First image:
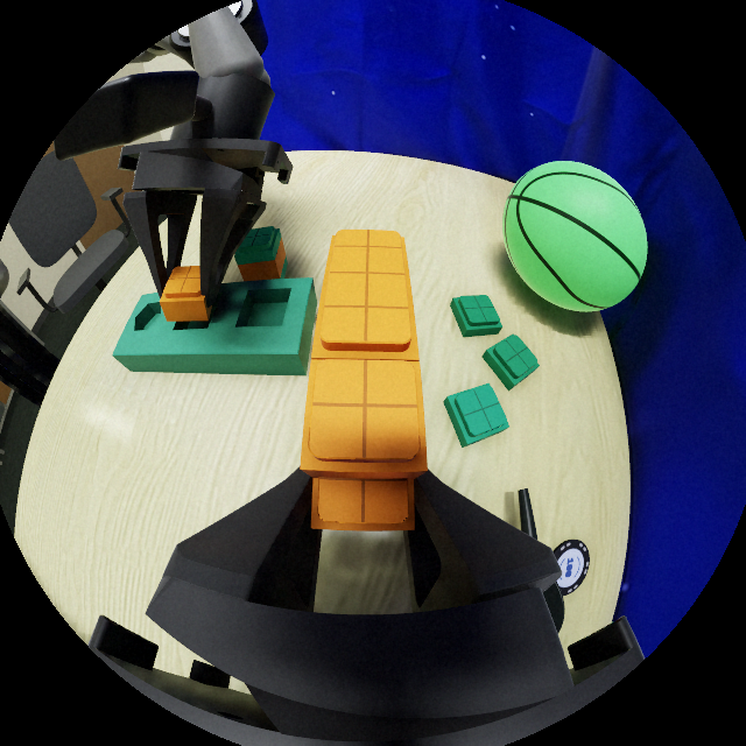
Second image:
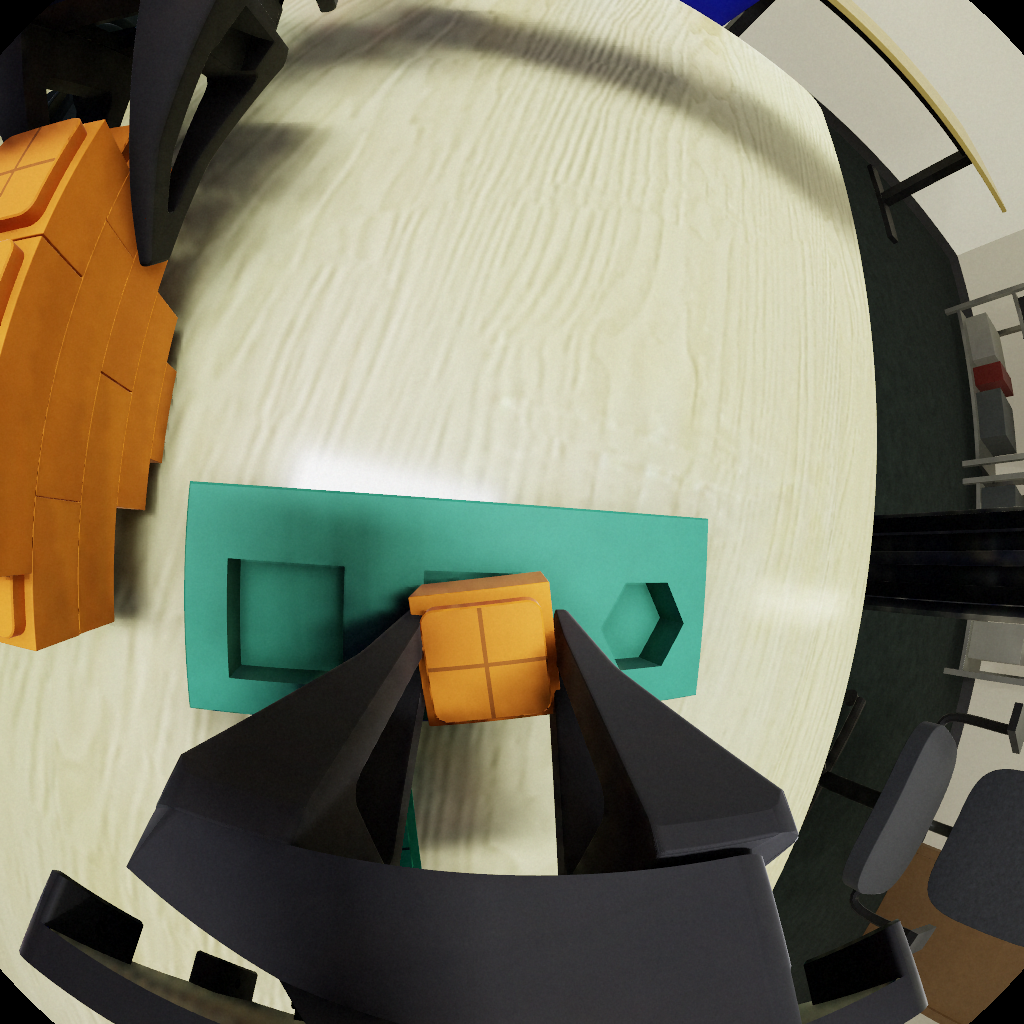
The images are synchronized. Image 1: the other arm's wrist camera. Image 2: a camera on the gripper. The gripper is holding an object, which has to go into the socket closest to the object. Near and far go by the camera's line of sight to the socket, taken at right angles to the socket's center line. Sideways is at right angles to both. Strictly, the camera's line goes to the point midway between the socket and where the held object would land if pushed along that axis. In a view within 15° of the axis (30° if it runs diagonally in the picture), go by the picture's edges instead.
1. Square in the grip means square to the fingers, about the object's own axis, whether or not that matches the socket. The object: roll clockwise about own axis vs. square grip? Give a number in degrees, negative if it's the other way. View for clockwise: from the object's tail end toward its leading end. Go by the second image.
-10
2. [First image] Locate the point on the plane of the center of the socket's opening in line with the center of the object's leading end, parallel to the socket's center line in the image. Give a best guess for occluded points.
[196, 310]
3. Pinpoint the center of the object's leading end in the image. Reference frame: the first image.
[192, 303]
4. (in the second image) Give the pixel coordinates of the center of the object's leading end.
[488, 636]
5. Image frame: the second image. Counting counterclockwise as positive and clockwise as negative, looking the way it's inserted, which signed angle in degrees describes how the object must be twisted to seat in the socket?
-10°
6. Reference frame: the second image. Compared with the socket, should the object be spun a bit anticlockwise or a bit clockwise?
clockwise
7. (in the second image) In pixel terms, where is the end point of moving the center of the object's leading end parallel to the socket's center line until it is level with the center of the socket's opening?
[481, 631]
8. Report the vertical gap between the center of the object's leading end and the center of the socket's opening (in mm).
7.5
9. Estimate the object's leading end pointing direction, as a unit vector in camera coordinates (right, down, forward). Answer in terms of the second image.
[-0.03, 0.00, 1.00]
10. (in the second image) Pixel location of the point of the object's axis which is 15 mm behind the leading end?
[487, 653]
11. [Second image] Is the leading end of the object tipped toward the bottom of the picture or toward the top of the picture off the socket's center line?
up
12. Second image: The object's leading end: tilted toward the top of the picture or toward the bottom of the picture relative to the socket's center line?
up
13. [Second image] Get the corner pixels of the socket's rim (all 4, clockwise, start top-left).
[424, 570], [537, 574], [532, 684], [420, 687]
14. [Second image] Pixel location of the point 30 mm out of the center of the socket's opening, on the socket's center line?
[512, 656]
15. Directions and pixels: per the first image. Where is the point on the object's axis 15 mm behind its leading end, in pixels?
[188, 288]
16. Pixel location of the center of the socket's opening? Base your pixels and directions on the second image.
[480, 630]
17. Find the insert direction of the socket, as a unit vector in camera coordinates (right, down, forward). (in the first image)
[-0.04, 0.47, 0.88]
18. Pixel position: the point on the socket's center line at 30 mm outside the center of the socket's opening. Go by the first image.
[178, 281]
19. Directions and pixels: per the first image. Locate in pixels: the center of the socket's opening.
[197, 310]
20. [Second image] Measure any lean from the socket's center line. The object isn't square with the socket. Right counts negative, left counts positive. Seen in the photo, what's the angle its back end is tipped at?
16°
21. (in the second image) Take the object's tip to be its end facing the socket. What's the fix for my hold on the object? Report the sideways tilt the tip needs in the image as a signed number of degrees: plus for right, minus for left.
-16°
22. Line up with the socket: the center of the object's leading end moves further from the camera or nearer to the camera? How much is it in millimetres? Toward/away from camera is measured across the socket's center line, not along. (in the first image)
0.4 mm nearer
